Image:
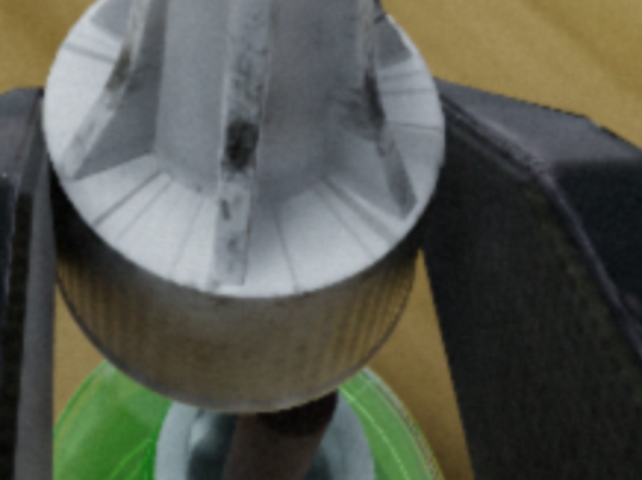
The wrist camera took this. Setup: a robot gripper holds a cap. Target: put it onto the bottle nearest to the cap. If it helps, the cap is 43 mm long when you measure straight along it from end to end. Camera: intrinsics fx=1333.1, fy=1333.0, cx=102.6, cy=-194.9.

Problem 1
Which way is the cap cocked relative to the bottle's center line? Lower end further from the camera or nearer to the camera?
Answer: Nearer

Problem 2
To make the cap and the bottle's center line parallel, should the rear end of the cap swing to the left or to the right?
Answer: Right

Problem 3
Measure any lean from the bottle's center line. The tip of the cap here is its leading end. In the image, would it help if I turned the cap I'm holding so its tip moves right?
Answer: No

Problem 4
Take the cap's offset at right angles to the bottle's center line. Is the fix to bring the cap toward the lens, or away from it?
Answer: Toward the lens, 8 mm.

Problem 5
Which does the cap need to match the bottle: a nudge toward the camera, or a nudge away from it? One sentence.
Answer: It needs a nudge toward the camera.
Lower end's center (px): [230, 229]
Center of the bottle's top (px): [293, 388]
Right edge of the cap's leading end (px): [412, 283]
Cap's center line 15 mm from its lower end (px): [240, 123]
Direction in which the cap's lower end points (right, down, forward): [0.02, 0.72, 0.70]
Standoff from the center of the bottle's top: 7 mm
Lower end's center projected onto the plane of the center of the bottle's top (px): [224, 261]
